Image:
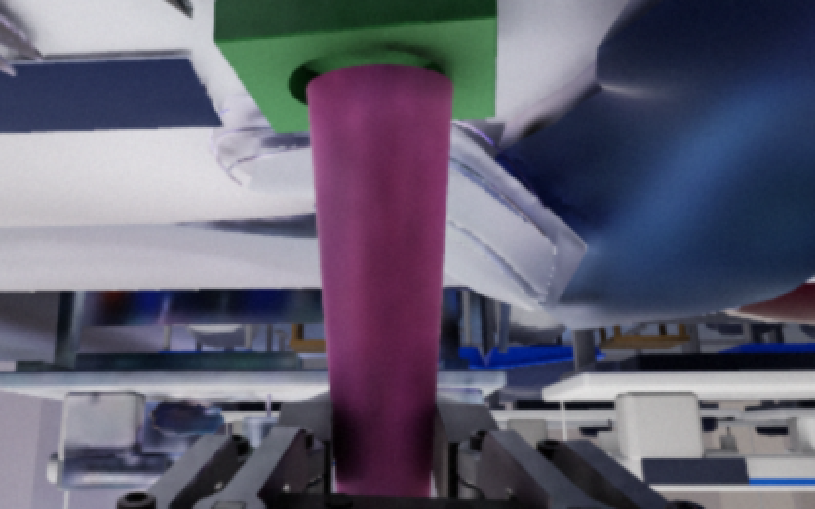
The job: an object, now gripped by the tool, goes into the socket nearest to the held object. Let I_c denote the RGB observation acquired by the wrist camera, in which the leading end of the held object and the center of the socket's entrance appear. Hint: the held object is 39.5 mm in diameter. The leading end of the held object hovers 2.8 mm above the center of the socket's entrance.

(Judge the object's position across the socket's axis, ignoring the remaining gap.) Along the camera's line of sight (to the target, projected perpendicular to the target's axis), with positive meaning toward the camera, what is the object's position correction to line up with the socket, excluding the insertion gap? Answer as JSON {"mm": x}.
{"mm": -3.8}
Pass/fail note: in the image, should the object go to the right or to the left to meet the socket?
To the left
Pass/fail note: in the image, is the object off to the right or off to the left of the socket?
Off to the right
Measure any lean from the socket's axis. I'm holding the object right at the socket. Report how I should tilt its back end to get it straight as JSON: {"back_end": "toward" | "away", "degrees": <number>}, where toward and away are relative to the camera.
{"back_end": "toward", "degrees": 6}
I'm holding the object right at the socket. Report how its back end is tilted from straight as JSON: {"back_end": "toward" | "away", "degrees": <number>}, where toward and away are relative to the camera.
{"back_end": "away", "degrees": 6}
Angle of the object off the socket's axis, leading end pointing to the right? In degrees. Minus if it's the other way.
1
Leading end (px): [379, 89]
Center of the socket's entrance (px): [367, 85]
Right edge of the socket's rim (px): [447, 83]
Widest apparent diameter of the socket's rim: 159 px
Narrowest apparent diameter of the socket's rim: 67 px
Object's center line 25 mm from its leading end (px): [380, 179]
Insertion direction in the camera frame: [0.00, -0.95, 0.32]
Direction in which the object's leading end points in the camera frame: [0.01, -0.98, 0.22]
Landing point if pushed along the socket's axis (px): [379, 79]
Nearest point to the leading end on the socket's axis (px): [367, 95]
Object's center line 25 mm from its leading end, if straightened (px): [381, 177]
